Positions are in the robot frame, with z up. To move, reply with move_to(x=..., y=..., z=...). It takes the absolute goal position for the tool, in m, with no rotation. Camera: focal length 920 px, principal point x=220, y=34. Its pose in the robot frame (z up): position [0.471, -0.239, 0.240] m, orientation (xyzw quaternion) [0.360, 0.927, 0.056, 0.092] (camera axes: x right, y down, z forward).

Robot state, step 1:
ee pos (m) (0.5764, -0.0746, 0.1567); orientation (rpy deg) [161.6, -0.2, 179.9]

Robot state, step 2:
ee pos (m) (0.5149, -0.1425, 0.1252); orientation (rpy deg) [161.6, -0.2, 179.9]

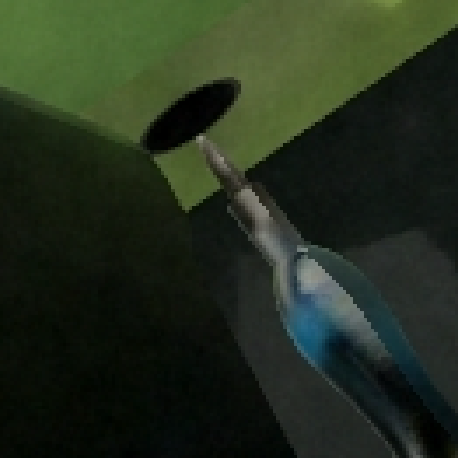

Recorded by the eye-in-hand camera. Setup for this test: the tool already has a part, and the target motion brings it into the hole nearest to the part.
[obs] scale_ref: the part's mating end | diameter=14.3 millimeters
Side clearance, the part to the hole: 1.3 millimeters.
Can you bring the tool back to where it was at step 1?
move_to(x=0.5764, y=-0.0746, z=0.1567)
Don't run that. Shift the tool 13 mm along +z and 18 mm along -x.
move_to(x=0.4969, y=-0.1425, z=0.1382)
